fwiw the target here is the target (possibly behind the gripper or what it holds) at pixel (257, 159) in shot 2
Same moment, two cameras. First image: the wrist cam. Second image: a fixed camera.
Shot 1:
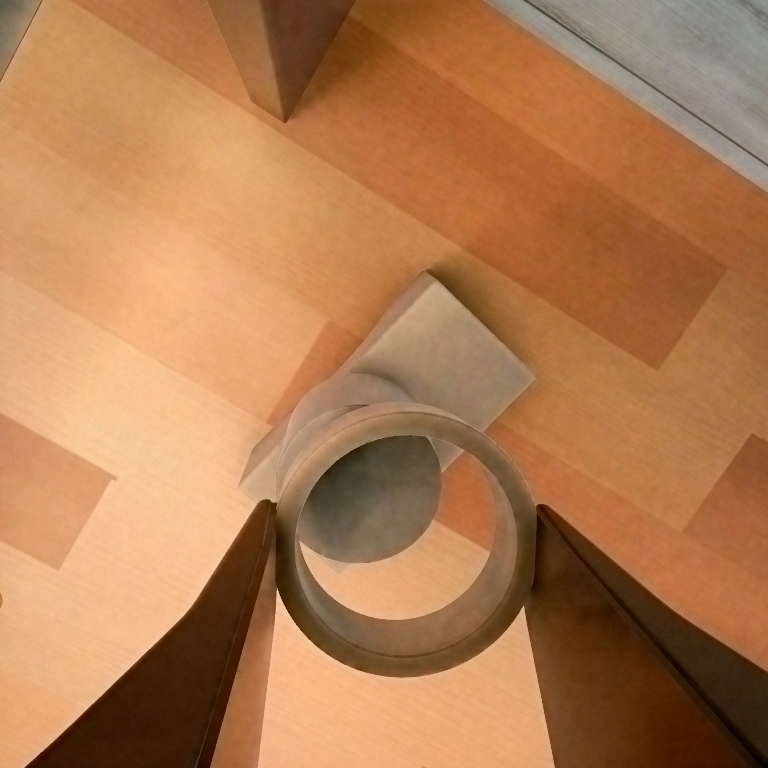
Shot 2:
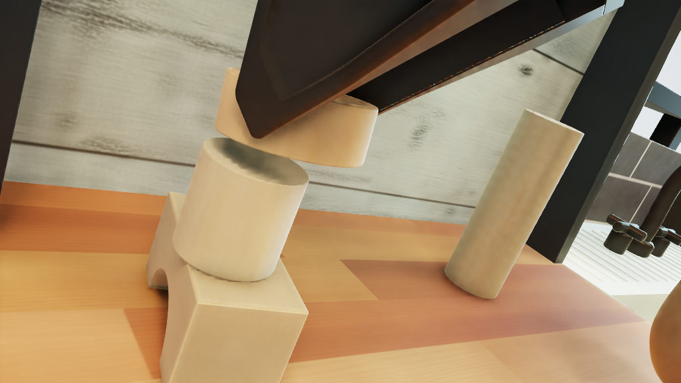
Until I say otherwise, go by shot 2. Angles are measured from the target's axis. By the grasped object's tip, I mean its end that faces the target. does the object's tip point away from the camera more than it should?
no
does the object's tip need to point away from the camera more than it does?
yes
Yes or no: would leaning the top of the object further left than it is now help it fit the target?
no
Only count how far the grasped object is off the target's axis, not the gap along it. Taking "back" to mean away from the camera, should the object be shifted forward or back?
forward
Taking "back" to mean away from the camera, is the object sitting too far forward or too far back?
too far back
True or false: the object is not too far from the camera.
False
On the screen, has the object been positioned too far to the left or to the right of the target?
It has been positioned too far to the right.
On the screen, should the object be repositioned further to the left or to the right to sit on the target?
It should be repositioned further to the left.
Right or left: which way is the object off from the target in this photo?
It's off to the right.
